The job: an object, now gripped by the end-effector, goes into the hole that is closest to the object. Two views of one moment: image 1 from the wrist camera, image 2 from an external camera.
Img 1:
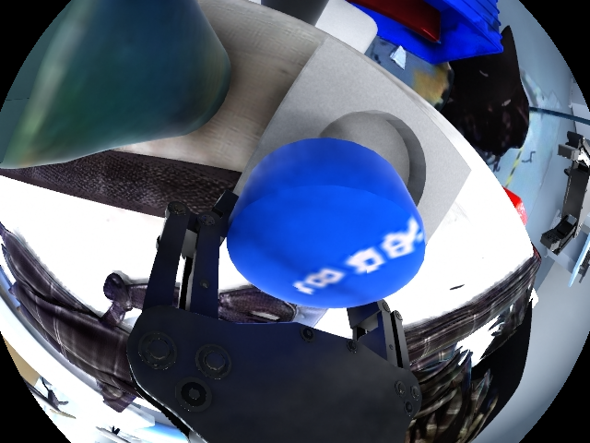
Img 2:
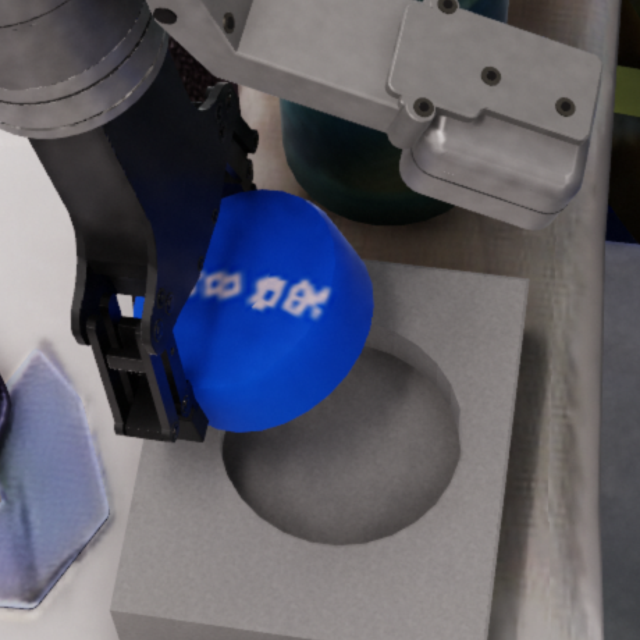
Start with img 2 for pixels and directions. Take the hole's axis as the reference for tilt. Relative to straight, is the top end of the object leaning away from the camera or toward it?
It leans 8 degrees away from the camera.
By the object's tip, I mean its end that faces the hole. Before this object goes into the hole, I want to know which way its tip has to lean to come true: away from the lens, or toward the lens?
Away from the lens
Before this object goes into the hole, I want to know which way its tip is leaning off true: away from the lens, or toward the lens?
Toward the lens
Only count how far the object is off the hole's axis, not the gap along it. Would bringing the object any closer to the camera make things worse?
No
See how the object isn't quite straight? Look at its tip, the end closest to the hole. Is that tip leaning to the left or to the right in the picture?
Right
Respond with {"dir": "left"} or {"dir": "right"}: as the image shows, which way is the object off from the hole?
{"dir": "left"}
